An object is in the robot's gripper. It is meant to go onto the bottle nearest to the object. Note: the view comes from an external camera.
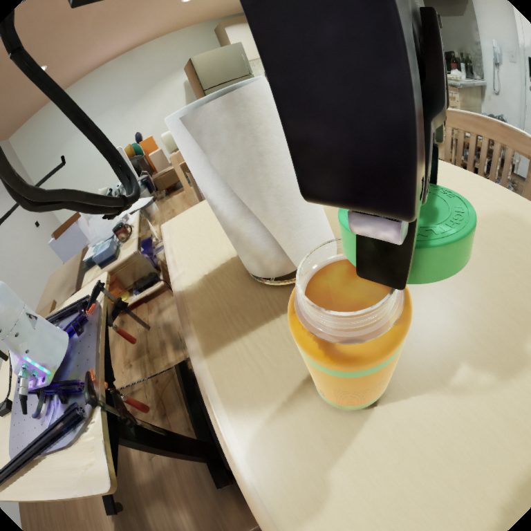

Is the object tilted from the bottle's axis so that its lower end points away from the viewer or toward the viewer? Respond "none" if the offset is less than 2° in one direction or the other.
toward

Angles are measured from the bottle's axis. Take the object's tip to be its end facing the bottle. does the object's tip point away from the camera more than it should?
no

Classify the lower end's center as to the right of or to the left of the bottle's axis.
right

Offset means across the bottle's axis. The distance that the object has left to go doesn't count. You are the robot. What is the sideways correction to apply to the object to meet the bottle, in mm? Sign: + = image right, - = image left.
-33.6 mm

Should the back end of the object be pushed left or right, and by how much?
Right, 2°

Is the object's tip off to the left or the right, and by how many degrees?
The right, 2°

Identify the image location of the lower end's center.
(407, 237)

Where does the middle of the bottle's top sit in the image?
(347, 270)

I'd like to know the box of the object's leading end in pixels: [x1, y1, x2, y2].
[342, 207, 471, 284]

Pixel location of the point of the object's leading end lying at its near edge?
(414, 284)

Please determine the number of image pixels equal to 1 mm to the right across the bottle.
1.7

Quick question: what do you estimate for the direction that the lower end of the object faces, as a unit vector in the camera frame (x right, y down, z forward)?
[0.29, 0.78, 0.55]

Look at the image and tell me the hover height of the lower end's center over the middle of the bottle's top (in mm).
21.0

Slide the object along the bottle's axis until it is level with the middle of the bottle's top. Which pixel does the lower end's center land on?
(404, 265)

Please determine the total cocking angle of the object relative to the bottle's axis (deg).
8
